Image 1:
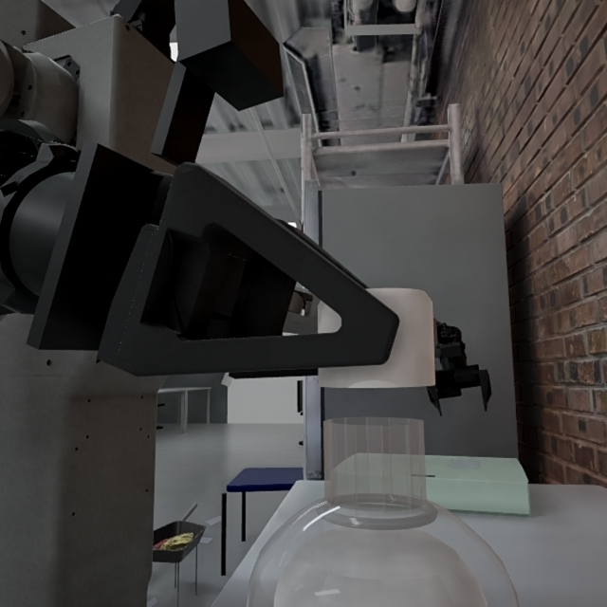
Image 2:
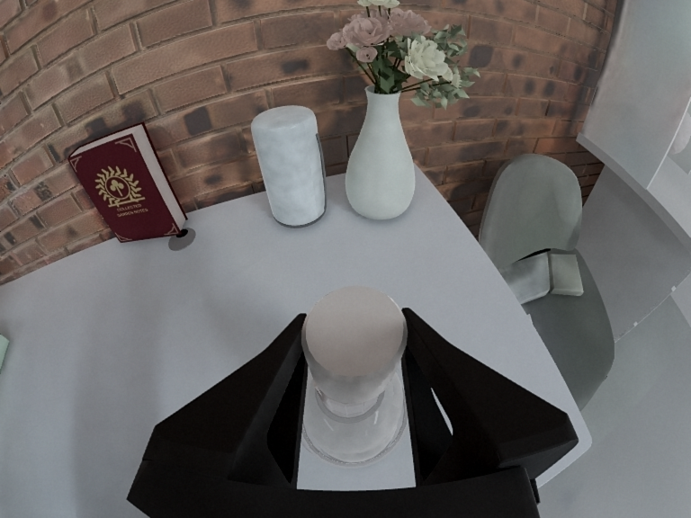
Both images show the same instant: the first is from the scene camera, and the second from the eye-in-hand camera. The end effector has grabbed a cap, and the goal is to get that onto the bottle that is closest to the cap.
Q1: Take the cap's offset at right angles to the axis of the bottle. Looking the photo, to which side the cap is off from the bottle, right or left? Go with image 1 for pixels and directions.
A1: Right
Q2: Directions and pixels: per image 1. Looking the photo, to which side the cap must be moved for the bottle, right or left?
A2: Left
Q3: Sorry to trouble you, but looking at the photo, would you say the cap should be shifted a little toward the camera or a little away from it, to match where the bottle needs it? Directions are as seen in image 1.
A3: away
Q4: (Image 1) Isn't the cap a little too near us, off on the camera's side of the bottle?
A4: Yes
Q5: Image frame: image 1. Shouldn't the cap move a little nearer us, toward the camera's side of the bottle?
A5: No
